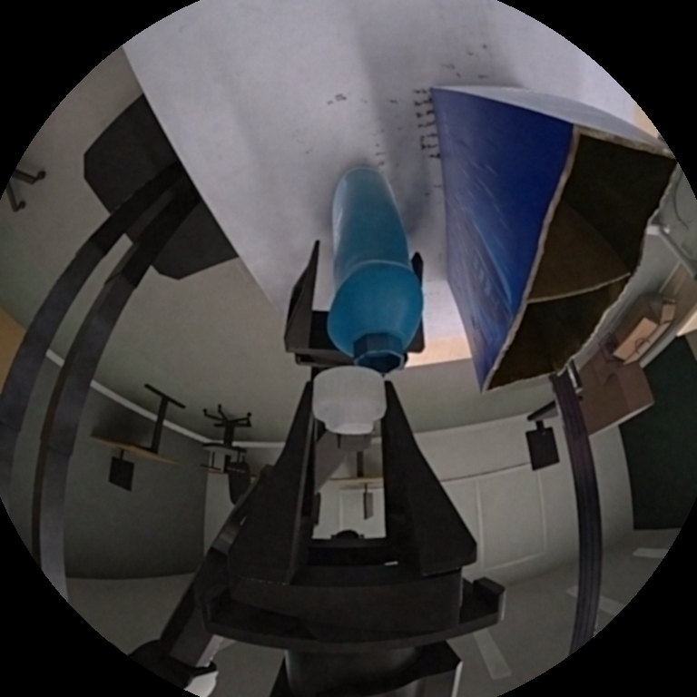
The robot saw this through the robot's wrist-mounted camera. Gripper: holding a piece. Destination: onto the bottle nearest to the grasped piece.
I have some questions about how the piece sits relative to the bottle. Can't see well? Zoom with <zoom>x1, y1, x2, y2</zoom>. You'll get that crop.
<zoom>270, 310, 440, 480</zoom>
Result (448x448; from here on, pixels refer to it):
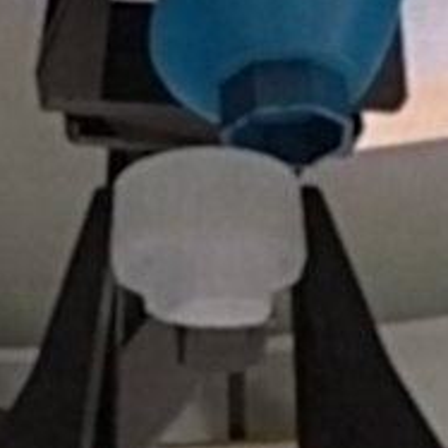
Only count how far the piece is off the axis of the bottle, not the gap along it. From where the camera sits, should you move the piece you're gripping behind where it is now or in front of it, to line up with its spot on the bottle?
Behind
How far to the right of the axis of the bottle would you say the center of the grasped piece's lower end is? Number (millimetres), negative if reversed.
-14.8
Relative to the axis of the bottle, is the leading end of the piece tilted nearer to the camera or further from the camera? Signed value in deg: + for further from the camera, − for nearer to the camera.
1
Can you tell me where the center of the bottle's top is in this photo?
(286,140)
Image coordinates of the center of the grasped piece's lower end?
(207,194)
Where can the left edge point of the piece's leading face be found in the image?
(116,198)
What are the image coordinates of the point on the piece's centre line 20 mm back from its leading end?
(209,306)
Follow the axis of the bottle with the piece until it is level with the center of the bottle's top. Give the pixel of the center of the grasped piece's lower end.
(205,124)
